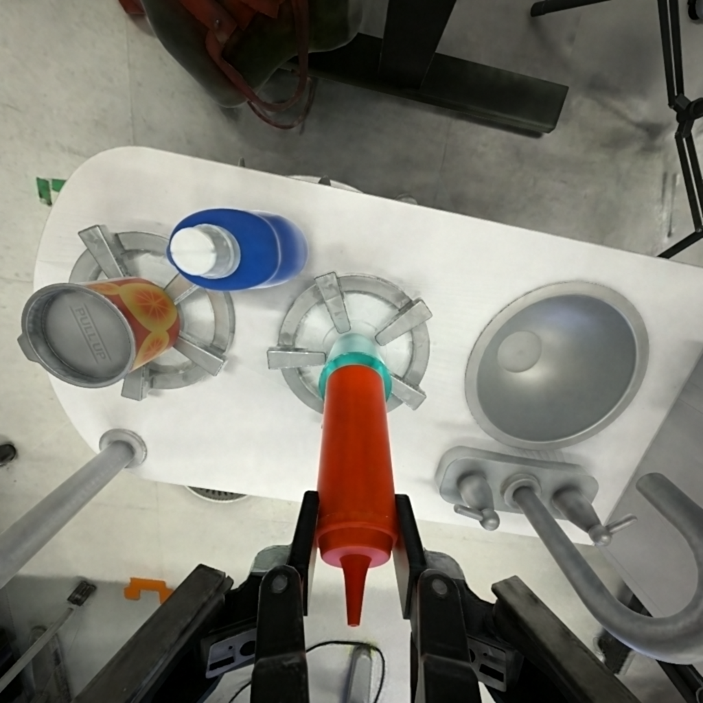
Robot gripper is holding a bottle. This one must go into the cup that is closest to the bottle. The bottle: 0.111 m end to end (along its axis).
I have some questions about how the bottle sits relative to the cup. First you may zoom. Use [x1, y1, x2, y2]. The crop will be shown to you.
[170, 240, 580, 650]
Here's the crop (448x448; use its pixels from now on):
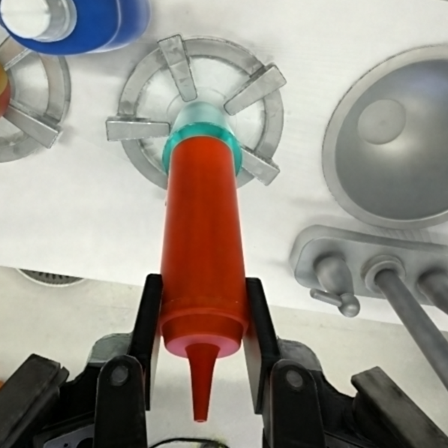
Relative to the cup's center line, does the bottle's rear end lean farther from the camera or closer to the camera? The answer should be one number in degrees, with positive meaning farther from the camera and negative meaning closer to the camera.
22
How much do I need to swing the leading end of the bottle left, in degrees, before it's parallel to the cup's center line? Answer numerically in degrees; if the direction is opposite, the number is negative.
2
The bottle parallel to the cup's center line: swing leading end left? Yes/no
yes
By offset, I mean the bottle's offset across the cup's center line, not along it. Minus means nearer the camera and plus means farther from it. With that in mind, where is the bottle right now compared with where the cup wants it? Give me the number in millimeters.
-7 mm
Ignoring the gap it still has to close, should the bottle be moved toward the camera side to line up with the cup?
No
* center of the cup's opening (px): [202, 159]
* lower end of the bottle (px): [201, 158]
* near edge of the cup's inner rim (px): [200, 123]
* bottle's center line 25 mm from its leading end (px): [202, 194]
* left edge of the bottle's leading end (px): [170, 159]
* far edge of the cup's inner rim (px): [203, 194]
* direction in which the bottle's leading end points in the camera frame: [0.00, -0.64, 0.76]
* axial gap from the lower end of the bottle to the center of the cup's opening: 12 mm
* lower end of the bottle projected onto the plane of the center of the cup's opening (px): [201, 149]
